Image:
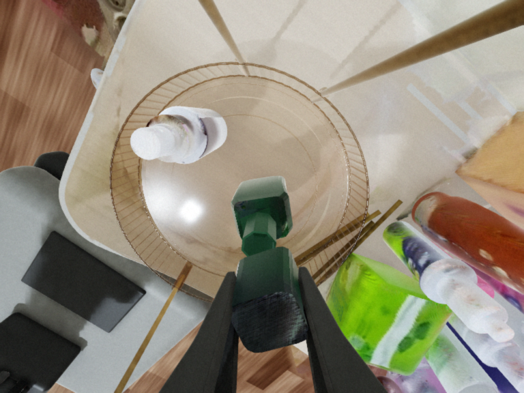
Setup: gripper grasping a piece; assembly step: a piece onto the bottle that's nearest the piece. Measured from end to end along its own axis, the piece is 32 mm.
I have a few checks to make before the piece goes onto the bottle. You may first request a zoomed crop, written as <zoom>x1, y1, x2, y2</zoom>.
<zoom>190, 180, 350, 340</zoom>
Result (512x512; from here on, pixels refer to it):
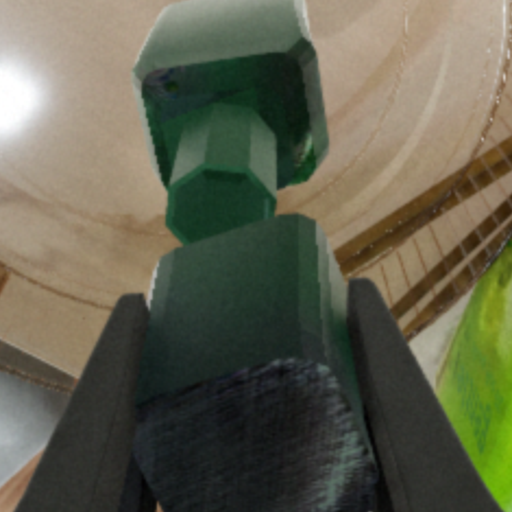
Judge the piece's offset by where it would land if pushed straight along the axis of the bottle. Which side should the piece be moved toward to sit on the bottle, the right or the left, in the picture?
left
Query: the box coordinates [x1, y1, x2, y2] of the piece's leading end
[142, 203, 371, 396]
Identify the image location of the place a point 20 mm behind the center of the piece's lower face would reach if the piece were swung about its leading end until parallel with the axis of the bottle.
(256, 398)
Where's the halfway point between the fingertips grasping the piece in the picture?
(248, 305)
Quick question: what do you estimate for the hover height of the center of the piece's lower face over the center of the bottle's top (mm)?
28.2
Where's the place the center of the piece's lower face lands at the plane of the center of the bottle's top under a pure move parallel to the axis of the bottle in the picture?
(259, 212)
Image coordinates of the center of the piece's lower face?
(257, 304)
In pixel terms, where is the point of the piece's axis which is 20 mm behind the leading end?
(255, 390)
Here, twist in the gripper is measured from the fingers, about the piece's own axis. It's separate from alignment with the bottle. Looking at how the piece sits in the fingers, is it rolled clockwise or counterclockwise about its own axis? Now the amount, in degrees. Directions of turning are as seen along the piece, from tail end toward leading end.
16° counterclockwise
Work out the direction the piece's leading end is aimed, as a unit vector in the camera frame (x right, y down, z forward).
[0.05, -0.27, 0.96]
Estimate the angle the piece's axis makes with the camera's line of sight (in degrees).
35
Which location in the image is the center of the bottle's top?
(220, 212)
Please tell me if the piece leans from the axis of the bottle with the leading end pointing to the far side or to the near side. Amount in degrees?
4° to the far side
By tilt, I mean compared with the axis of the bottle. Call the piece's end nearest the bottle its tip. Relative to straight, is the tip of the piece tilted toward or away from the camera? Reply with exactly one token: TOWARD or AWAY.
AWAY
